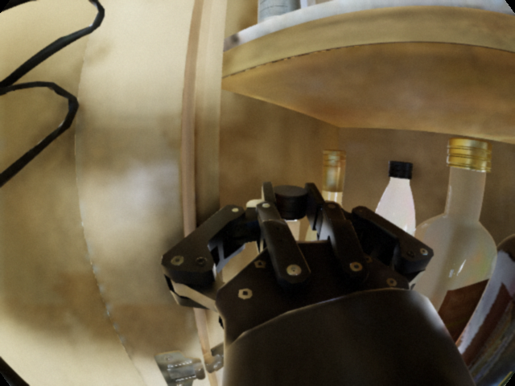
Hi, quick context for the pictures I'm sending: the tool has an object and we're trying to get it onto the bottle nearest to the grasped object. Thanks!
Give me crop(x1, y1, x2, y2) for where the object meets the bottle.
crop(220, 150, 320, 250)
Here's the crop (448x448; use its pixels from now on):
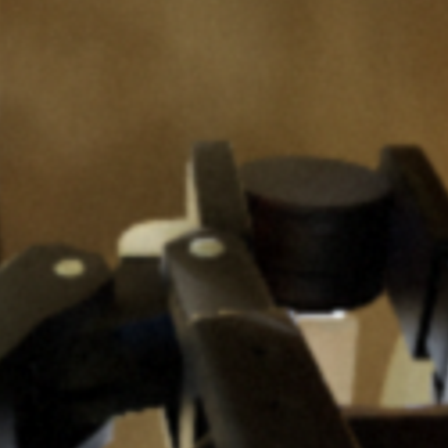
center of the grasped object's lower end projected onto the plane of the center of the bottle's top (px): (300, 315)
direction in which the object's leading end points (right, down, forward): [-0.02, 0.95, 0.32]
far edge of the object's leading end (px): (304, 248)
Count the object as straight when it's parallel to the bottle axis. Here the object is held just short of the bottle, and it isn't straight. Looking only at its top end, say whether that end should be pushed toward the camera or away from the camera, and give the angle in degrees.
Away from the camera, 8°
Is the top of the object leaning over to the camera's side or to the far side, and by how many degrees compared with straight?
To the camera's side, 8 degrees.
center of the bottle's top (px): (288, 318)
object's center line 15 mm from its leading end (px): (309, 200)
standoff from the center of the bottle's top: 7 mm
